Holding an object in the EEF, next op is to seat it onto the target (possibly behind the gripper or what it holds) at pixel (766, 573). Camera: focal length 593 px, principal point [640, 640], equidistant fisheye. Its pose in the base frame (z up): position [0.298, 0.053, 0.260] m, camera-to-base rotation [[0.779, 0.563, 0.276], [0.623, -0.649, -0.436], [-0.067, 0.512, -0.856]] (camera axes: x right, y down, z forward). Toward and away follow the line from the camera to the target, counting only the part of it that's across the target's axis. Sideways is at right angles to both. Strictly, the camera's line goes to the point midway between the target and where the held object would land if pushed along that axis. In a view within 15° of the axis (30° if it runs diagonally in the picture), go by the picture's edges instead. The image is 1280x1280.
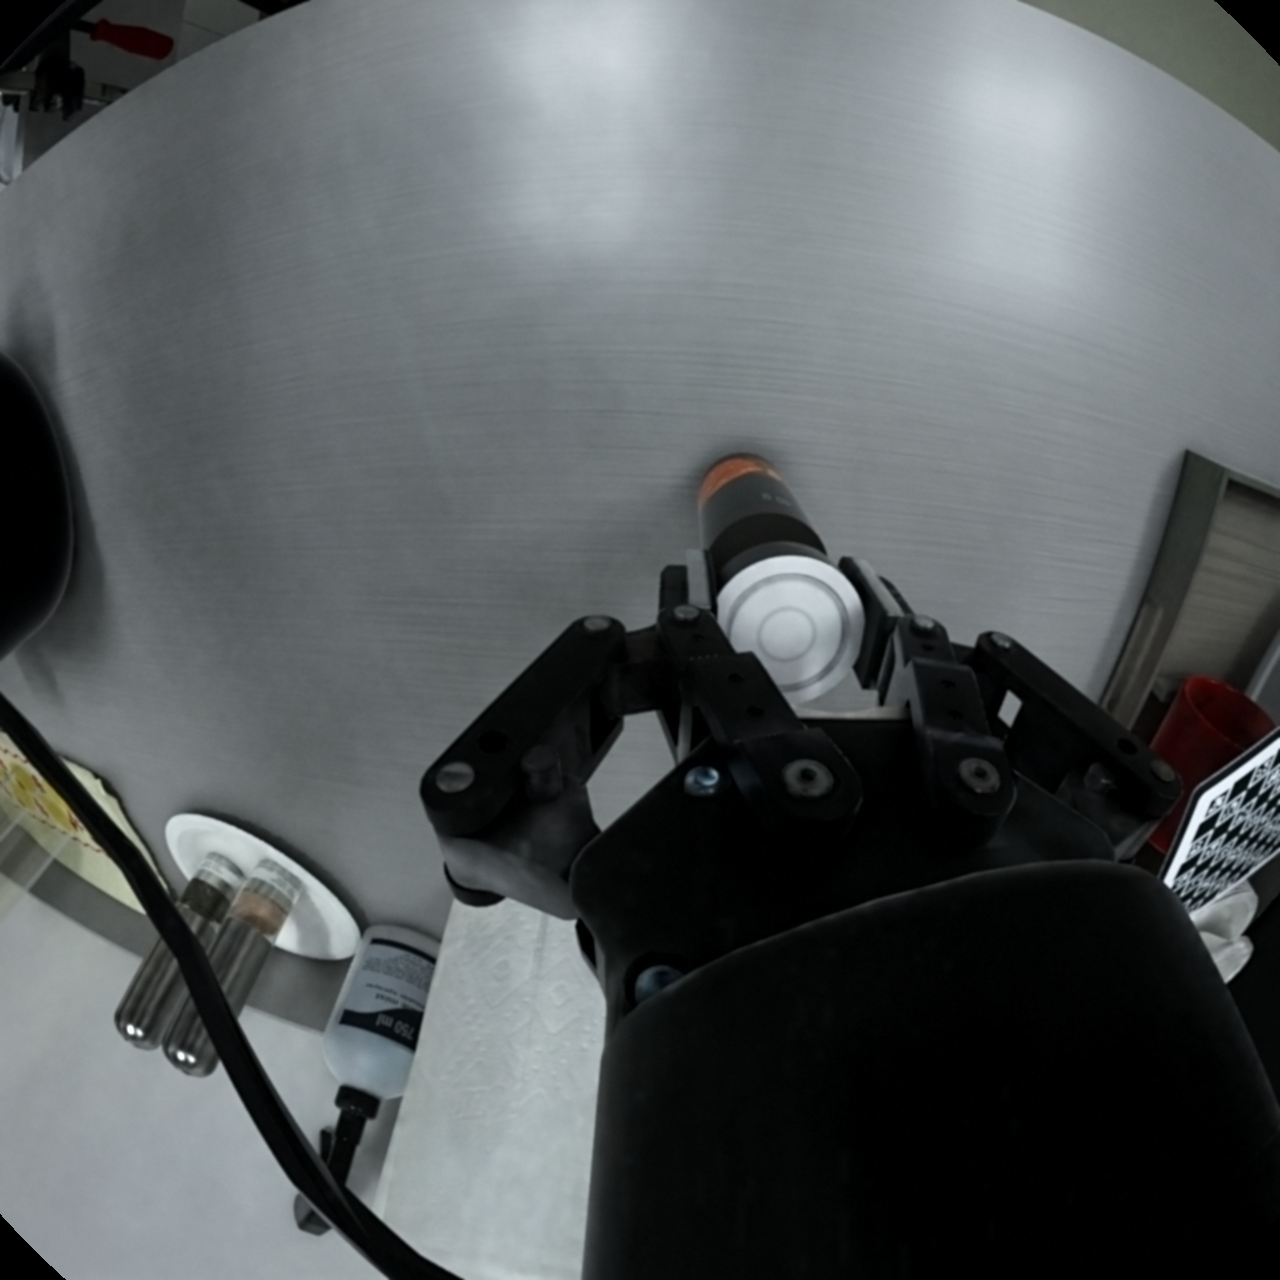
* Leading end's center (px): [778, 615]
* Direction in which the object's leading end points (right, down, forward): [0.05, -0.42, 0.90]
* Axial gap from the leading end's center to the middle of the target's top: 32.1 mm
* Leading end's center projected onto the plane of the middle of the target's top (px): [764, 566]
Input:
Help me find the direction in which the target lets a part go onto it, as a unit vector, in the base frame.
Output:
[0.00, 0.00, -1.00]
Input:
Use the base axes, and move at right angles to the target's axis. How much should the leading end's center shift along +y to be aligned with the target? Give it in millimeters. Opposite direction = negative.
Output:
-1.3
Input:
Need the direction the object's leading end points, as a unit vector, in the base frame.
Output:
[0.05, -0.08, -1.00]
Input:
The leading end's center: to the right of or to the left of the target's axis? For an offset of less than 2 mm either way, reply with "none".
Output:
none
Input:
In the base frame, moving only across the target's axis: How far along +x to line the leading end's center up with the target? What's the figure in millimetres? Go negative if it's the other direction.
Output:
+2.2
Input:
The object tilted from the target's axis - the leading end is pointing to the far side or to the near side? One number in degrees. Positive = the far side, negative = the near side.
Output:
+5
